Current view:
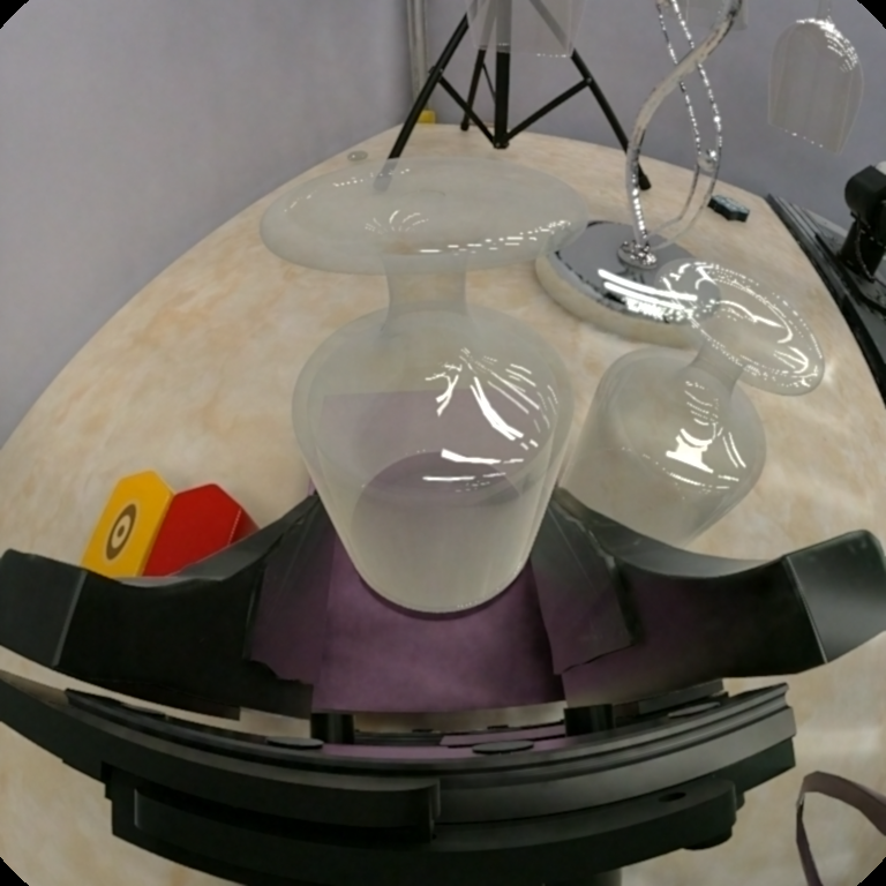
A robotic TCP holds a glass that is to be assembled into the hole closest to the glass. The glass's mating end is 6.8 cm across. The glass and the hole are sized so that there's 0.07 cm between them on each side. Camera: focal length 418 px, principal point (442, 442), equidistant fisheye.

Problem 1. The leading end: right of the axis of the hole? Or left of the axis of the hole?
right

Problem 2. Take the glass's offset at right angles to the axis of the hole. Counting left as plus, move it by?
0.6 mm

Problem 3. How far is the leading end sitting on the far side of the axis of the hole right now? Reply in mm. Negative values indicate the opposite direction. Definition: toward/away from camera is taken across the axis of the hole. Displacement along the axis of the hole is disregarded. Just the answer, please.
0.7

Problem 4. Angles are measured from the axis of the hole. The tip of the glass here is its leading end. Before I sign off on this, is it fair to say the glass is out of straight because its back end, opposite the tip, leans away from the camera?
Yes

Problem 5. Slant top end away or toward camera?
toward

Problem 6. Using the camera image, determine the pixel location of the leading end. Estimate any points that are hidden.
(439, 522)

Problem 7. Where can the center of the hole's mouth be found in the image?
(437, 529)

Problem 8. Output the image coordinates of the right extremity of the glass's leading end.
(531, 514)

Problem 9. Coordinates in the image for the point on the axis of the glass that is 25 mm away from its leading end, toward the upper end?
(436, 483)

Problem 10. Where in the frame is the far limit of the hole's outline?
(432, 452)

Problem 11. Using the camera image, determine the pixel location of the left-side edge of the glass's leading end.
(346, 527)

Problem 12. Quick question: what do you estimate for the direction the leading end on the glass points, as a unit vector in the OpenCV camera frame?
[0.02, 0.64, 0.77]

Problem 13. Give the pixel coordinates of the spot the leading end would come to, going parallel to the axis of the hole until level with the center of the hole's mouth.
(439, 527)
